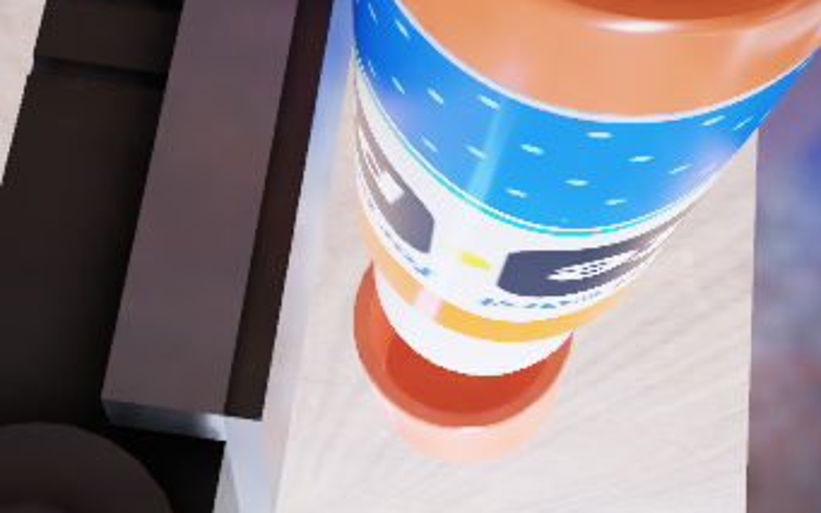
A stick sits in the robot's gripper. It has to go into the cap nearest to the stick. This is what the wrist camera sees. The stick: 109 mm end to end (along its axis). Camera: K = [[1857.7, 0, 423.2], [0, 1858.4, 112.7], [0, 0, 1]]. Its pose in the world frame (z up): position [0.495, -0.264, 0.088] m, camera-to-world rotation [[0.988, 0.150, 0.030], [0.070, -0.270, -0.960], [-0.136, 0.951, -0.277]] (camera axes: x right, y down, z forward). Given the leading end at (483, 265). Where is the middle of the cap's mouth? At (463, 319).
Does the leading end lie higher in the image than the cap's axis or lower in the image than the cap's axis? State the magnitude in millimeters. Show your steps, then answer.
Leading end at (483, 265), cap at (463, 319)
Gap along the axis ≈ 35.4 mm
Pushed straight in, it lands at (483, 331)
Its miss has a component of 12.0 px down in the image
Scale that way ≈ 8.79 px/mm
Offset = 12.0 / 8.79 = 1.4 mm
Final answer: 1.4 mm lower
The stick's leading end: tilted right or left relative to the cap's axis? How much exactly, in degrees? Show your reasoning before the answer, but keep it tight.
Leading end at (483, 265)
50 mm back along its center line: (529, 130)
If it were straight, that would be at (483, 114)
The difference has a component of 46.0 px right
At about 14.62 px/mm, that's 46.0 / 14.62 = 3.1 mm
Its back end leans asin(3.1 / 50) = 4° that way, so its leading end points left
Final answer: 4° left
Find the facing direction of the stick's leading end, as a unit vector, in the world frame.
[0.04, -1.00, -0.01]
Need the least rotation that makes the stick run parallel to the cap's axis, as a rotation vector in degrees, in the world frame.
[-1, 0, 4]
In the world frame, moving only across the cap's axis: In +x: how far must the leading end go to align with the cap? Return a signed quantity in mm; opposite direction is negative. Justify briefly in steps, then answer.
Move right ≈ -2.3 mm, along [0.99, 0.10, -0.14]
Move down in the image ≈ -1.4 mm, along [0.13, 0.02, 0.99]
x: -2.3 × 0.99 + -1.4 × 0.13 = -2.5 mm
Final answer: -2.5
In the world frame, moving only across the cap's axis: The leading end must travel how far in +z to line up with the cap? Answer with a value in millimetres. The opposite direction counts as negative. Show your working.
Move right ≈ -2.3 mm, along [0.99, 0.10, -0.14]
Move down in the image ≈ -1.4 mm, along [0.13, 0.02, 0.99]
z: -2.3 × -0.14 + -1.4 × 0.99 = -1.1 mm
Final answer: -1.1
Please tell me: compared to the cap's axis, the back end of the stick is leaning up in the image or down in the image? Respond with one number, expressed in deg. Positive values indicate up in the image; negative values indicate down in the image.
-1
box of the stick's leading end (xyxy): [375, 160, 592, 374]
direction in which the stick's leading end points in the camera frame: [-0.03, 0.26, 0.96]
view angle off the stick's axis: 11°
